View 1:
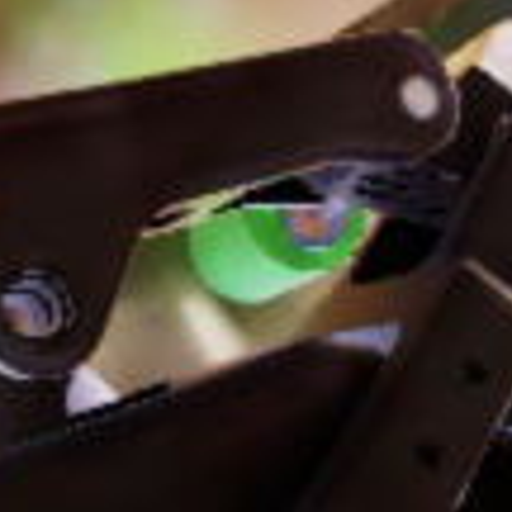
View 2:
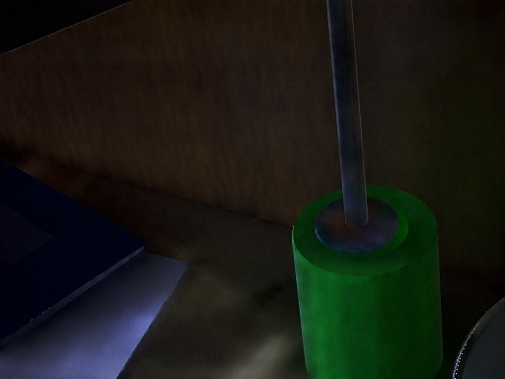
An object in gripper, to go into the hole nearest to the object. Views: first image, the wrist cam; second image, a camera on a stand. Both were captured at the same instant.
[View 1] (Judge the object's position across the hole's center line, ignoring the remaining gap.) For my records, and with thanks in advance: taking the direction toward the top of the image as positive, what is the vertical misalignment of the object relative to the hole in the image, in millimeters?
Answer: -1.9 mm
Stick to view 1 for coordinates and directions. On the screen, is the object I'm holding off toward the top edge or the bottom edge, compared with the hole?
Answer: bottom
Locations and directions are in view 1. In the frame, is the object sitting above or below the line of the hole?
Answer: Below
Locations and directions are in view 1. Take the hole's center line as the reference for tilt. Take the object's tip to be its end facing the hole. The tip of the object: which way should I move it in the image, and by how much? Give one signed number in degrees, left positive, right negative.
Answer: -2°
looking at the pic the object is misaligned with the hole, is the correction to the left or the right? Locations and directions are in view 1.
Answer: to the left
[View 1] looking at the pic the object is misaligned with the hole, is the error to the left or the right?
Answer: to the right
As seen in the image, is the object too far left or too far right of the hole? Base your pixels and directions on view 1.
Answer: Too far right
